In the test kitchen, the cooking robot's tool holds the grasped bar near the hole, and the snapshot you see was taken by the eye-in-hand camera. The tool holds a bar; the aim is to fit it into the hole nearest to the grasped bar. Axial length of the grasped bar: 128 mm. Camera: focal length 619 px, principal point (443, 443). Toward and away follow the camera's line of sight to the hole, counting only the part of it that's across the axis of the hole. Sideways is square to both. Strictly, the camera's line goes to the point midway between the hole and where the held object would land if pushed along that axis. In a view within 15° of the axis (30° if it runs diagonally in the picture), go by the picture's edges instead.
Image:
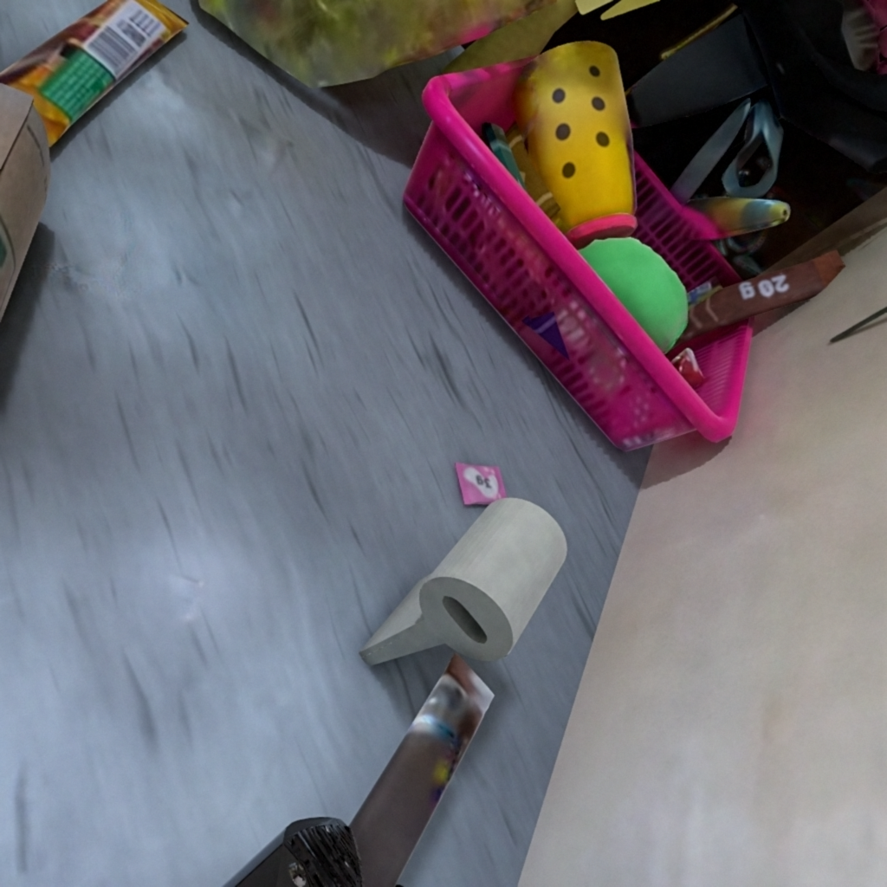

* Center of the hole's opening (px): (464, 619)
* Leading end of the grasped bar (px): (475, 673)
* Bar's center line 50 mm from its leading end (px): (405, 795)
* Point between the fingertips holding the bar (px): (361, 865)
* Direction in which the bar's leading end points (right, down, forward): [0.47, -0.48, 0.74]
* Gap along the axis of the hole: 3.2 mm
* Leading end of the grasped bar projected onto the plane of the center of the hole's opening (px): (479, 667)

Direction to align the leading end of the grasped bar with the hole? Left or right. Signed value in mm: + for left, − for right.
13.9

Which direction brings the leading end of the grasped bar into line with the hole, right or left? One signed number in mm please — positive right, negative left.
-13.9

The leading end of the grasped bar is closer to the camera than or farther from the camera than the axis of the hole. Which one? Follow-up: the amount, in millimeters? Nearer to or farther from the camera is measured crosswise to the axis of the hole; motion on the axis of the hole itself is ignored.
Farther, 18.3 mm

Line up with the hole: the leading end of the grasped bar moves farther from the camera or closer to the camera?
Closer

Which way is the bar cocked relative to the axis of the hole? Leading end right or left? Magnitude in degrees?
Left, 2°

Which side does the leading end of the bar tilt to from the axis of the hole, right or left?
Left
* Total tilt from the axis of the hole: 2°
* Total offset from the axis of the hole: 23.0 mm
